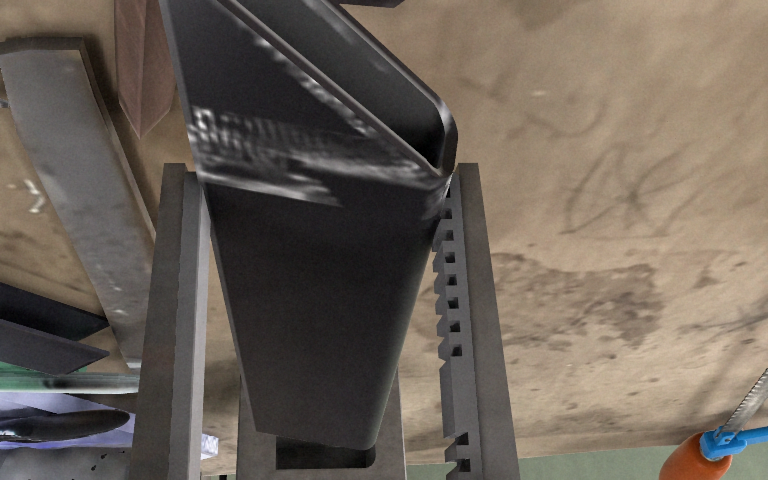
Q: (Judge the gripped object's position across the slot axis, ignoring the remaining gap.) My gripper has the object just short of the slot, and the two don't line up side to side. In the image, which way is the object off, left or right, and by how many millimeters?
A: Left, 6.5 mm

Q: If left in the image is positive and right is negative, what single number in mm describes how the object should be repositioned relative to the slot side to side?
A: -6.5 mm

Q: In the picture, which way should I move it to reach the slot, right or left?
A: right

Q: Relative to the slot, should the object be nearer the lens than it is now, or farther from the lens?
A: Farther

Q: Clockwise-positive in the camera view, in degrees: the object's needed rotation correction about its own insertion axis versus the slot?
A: -12°

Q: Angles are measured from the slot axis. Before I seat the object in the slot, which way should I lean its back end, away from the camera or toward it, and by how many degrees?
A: Away from the camera, by 2 degrees.

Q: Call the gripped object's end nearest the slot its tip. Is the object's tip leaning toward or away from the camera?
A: It's leaning away from the camera.

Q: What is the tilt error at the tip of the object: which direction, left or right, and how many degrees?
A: Right, 4°

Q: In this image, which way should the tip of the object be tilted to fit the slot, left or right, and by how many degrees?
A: Left, 4 degrees

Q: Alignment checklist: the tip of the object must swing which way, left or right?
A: left

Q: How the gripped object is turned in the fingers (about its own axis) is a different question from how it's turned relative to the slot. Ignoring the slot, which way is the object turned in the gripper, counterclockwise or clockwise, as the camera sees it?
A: It's turned clockwise in the gripper.

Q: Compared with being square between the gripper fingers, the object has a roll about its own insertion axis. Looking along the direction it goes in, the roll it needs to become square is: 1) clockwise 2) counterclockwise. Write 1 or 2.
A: 2
